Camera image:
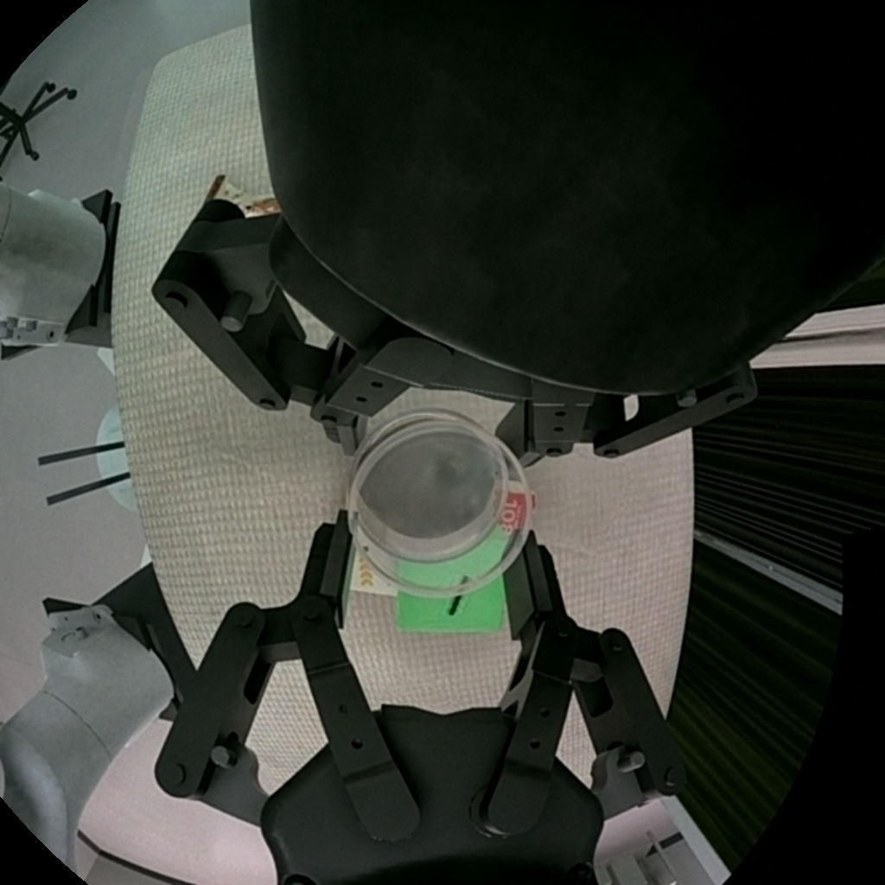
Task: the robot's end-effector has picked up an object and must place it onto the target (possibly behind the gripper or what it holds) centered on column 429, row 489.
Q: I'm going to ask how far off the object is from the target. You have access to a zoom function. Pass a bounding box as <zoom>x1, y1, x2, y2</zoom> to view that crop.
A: <zoom>290, 380, 580, 670</zoom>
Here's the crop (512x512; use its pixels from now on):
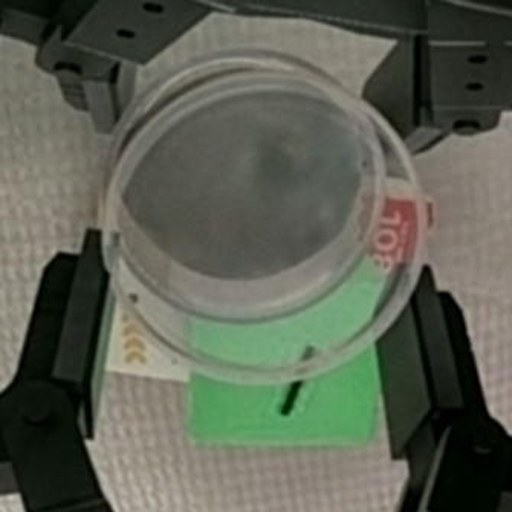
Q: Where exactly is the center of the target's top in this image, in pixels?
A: x=245, y=193
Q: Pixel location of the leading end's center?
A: x=265, y=231
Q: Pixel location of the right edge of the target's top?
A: x=388, y=189
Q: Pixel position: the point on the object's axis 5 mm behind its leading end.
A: x=268, y=239
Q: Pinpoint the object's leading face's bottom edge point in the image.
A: x=265, y=371
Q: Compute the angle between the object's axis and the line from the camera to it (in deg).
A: 20°
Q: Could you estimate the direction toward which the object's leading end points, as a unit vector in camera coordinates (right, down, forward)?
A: [-0.12, -0.15, 0.98]
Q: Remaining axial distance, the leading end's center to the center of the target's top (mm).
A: Can't tell exactly when looking along the axis: probably 1 to 16 mm. A look from the side would help.
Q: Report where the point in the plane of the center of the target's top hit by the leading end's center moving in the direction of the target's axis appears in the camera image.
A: x=262, y=221
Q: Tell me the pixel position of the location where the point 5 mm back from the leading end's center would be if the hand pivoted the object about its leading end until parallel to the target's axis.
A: x=268, y=238
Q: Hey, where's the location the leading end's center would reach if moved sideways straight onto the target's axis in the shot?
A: x=248, y=202
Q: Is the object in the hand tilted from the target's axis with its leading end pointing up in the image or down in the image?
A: up
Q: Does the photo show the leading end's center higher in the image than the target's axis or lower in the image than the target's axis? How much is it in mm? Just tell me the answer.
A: lower, 6 mm
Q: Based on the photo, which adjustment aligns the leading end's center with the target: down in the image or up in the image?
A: up
